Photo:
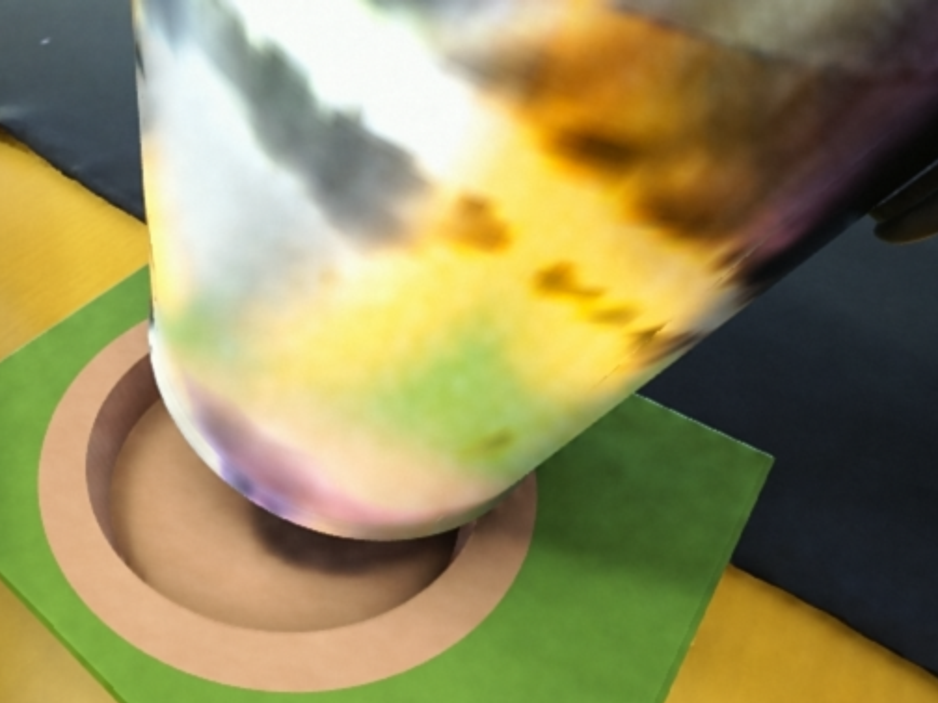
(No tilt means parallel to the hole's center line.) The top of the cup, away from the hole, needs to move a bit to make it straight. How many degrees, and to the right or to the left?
9° to the left

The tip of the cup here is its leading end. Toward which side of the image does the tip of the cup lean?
Left

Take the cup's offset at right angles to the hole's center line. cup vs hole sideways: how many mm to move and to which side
11.9 mm, left

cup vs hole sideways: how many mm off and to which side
11.9 mm, right

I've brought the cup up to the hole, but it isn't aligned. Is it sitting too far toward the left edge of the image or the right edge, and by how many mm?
The right edge, 11.9 mm

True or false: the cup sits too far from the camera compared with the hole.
True

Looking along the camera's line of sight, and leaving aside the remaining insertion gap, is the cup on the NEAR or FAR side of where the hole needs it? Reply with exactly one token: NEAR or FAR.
FAR

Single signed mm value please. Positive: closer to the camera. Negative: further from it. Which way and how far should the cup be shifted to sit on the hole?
9.2

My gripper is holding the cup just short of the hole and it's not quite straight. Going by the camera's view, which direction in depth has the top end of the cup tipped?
Toward the camera

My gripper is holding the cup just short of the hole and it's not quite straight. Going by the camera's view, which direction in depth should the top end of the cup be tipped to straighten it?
Away from the camera
